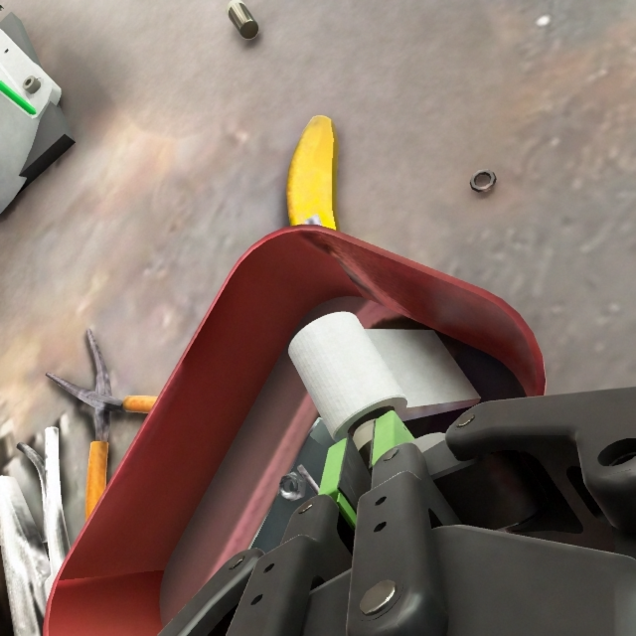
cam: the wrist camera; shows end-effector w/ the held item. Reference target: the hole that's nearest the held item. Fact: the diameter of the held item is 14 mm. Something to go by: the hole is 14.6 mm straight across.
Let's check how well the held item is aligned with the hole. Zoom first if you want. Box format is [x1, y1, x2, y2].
[310, 370, 410, 470]
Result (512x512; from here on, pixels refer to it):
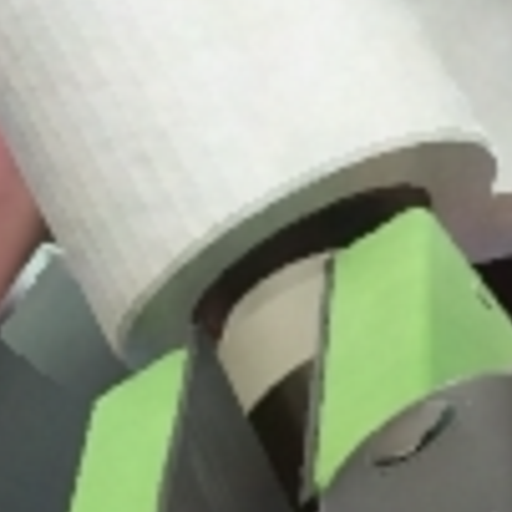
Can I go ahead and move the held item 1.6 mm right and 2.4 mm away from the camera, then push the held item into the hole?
Not yet. Tilt the held item's back end 2 degrees right and 6 degrees away from the camera, pivoting on its leading end. Then make that move, and guide it straight in.
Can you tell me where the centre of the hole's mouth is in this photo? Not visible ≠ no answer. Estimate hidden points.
(312, 264)
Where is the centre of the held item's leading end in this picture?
(302, 298)
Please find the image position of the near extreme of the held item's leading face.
(280, 258)
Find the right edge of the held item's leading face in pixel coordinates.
(395, 250)
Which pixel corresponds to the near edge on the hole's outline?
(292, 228)
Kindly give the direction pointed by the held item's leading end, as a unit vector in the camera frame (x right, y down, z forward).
[-0.36, -0.72, 0.59]
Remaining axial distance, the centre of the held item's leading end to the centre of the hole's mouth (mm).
2.4 mm
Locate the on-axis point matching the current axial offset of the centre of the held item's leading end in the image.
(330, 296)
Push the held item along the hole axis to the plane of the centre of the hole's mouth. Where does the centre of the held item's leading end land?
(283, 265)
